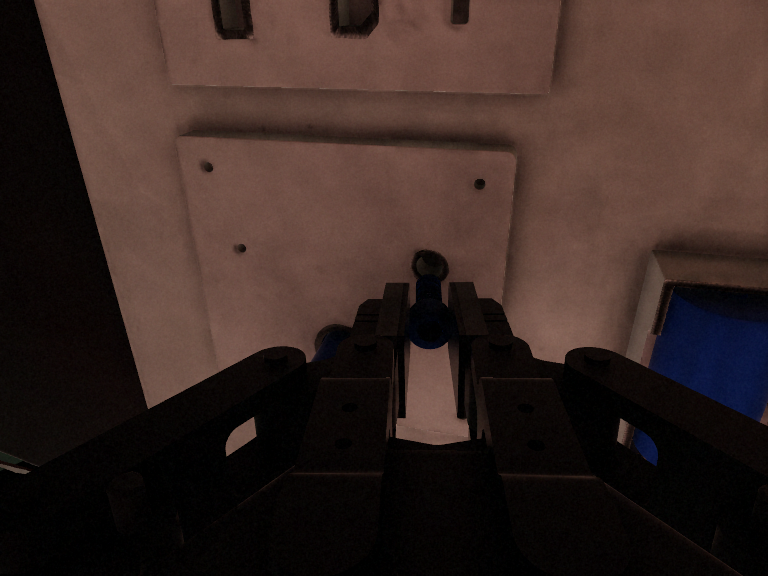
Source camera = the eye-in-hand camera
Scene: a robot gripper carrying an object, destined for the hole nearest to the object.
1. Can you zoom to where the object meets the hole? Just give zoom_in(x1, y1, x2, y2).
zoom_in(370, 220, 480, 330)
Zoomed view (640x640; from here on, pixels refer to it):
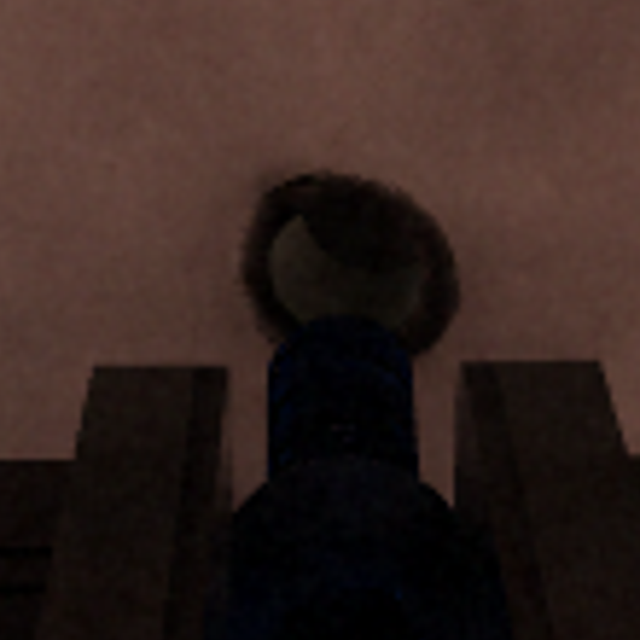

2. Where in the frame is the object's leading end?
(339, 374)

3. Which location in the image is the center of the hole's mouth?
(344, 275)

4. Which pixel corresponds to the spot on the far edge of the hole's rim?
(320, 340)

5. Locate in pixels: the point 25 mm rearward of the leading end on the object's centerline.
(345, 615)

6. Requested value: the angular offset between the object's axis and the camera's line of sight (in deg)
28 degrees

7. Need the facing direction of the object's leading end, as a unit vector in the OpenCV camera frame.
[0.06, -0.48, 0.88]

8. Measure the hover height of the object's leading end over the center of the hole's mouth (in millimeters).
4.2 mm

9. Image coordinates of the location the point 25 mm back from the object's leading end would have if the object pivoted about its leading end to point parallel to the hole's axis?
(252, 605)

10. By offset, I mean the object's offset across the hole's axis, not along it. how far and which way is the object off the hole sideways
1.7 mm right

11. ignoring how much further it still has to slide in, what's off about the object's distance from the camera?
it's too far

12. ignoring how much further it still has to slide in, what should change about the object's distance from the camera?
make it closer
